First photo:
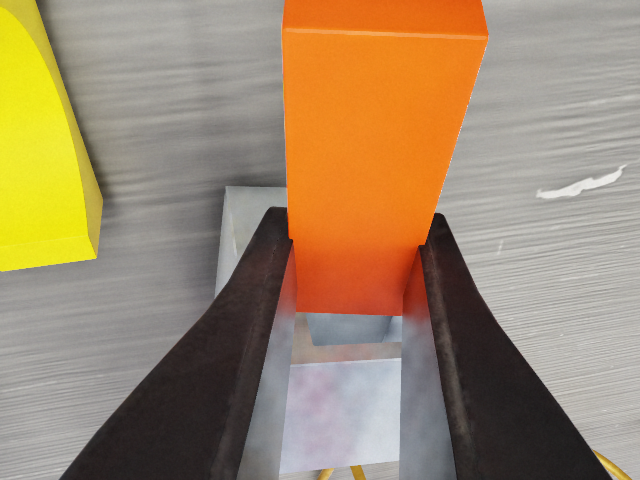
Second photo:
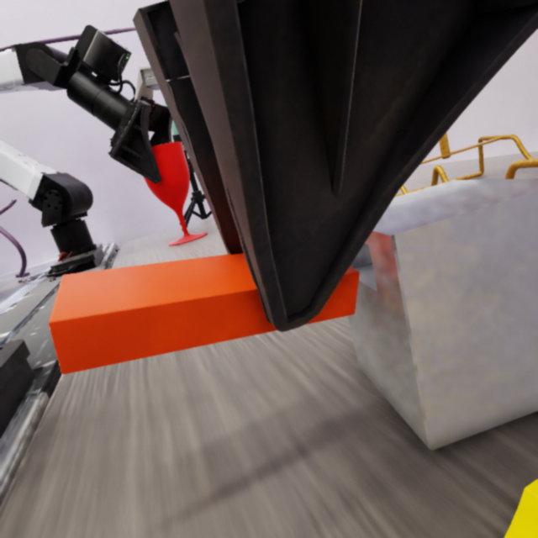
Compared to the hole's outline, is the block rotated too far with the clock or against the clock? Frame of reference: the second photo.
with
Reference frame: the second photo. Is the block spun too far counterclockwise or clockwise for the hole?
Clockwise
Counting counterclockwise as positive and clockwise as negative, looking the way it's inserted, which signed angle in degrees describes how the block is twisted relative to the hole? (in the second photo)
-11.8°
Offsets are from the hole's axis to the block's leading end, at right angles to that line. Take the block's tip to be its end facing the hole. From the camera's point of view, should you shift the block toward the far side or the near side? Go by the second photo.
The far side
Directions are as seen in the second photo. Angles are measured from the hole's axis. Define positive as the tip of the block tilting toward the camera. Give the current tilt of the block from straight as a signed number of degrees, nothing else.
-14.8
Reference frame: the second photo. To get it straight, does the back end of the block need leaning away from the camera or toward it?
Away from the camera
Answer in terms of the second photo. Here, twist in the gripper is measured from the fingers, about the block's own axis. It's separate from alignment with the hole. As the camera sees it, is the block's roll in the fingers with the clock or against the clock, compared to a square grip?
against the clock
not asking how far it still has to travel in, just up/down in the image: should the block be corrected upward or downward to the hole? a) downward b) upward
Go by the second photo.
b
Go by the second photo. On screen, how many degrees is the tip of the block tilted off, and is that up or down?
7.3°, down
